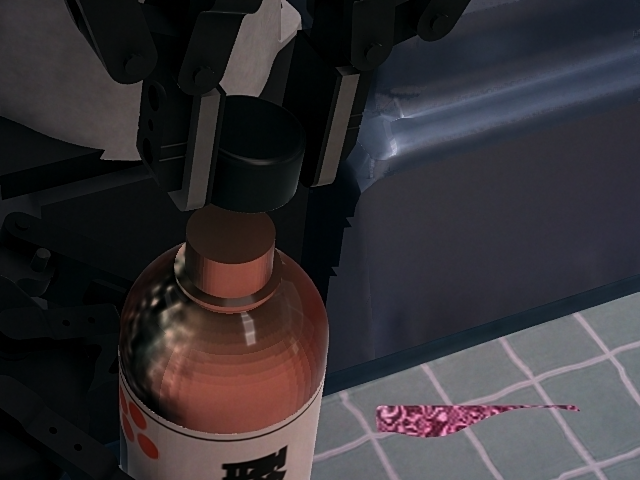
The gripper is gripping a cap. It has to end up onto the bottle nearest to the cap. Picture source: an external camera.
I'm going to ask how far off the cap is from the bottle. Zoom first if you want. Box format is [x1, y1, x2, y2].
[150, 40, 390, 280]
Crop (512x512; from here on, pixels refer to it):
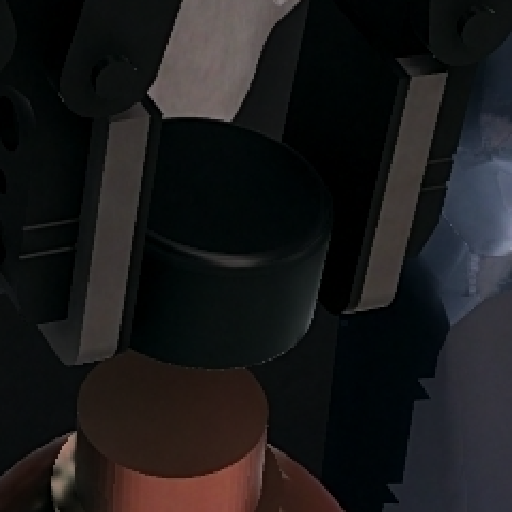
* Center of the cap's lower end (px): (192, 290)
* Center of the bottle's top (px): (172, 408)
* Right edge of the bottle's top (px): (268, 414)
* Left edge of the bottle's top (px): (76, 401)
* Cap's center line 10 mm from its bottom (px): (205, 227)
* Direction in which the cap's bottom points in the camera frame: [-0.20, 0.74, 0.64]
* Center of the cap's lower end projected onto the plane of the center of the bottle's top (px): (183, 429)
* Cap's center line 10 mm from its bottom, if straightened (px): (196, 230)
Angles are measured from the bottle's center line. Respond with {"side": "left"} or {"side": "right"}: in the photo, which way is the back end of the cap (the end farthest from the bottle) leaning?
{"side": "right"}
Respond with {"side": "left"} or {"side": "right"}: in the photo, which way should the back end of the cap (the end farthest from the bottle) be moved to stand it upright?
{"side": "left"}
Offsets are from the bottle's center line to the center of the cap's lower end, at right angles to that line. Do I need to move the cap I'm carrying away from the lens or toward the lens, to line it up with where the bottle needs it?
I need to move it away from the lens.
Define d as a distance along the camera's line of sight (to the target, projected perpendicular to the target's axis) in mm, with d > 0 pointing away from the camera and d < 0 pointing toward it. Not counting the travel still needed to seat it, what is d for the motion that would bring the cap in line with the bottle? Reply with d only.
4
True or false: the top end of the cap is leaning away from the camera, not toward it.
True
